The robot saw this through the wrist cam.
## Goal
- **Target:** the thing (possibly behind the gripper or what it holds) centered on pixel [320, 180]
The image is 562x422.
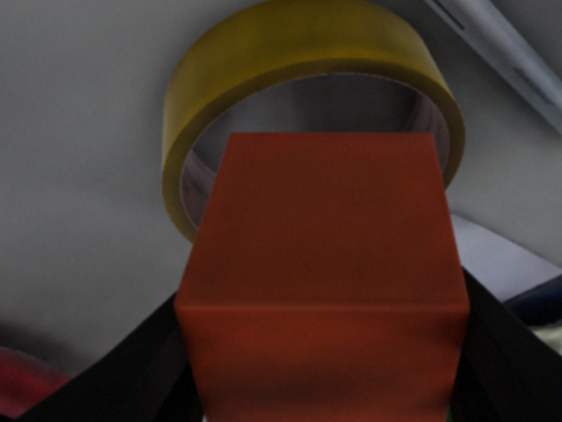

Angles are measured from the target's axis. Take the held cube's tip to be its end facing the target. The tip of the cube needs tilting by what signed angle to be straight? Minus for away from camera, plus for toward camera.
+11°
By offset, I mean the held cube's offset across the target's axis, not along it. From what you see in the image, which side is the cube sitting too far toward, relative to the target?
The right
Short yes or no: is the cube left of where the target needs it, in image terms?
No
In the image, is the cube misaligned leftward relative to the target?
No
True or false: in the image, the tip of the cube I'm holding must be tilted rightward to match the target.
False
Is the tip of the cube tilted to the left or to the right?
The tip is tilted to the right.
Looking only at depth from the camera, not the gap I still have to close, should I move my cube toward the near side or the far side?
Toward the far side.
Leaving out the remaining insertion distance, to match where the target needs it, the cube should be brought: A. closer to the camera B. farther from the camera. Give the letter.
B
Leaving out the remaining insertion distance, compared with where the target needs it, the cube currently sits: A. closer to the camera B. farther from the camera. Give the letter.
A
